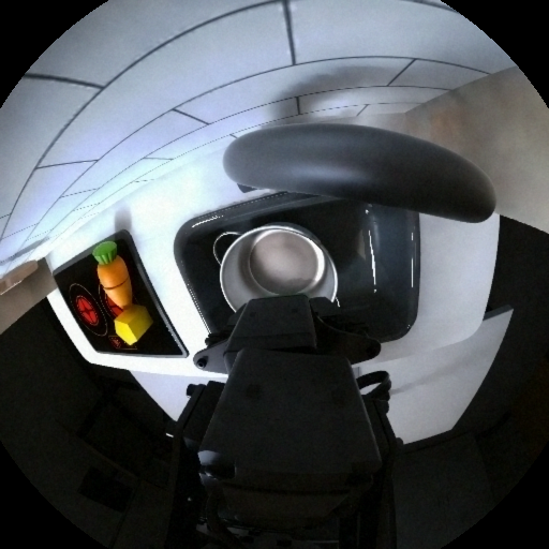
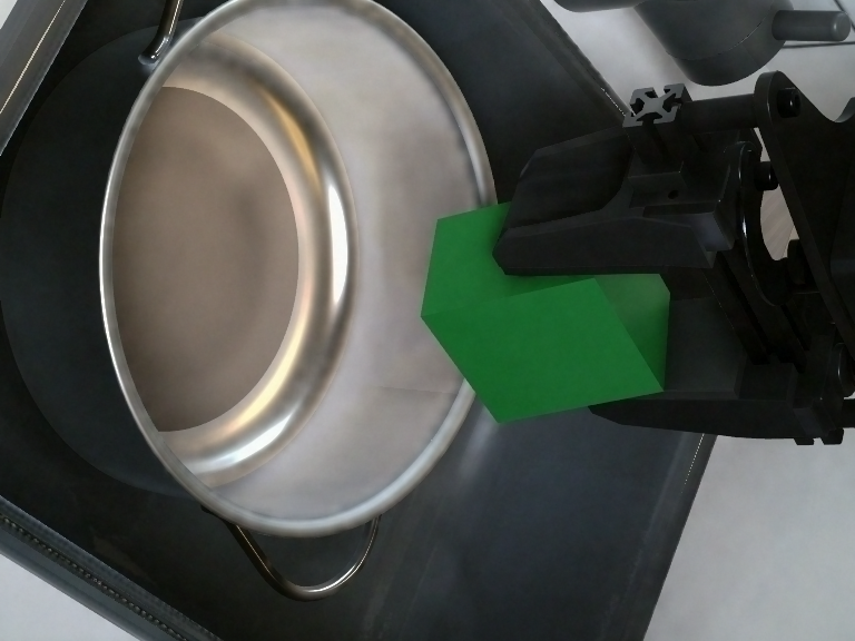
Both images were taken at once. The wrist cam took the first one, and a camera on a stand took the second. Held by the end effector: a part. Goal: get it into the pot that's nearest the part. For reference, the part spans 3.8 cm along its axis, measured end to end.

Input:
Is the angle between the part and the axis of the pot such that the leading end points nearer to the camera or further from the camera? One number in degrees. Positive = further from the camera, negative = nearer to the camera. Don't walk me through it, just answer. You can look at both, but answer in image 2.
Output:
-17
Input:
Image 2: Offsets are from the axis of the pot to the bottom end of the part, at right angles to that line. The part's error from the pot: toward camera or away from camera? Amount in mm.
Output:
Away from camera, 7 mm.
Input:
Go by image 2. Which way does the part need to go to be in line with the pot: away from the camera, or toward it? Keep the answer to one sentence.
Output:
It needs to go toward the camera.
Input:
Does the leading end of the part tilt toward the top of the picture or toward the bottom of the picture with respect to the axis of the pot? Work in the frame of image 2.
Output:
Down
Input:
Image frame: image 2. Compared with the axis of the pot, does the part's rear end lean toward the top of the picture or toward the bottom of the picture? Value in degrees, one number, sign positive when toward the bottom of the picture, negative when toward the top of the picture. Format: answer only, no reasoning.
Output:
-13
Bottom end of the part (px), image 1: (287, 309)
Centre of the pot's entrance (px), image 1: (277, 285)
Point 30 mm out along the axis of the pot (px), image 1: (272, 301)
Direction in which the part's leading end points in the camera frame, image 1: [0.09, -0.07, 0.99]
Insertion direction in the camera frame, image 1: [0.14, -0.43, 0.89]
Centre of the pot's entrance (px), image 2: (323, 261)
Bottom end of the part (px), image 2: (467, 322)
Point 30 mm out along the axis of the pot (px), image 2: (423, 263)
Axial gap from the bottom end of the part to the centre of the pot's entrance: 36 mm
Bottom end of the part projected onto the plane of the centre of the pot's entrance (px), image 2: (345, 316)
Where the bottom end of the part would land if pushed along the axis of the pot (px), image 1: (290, 288)
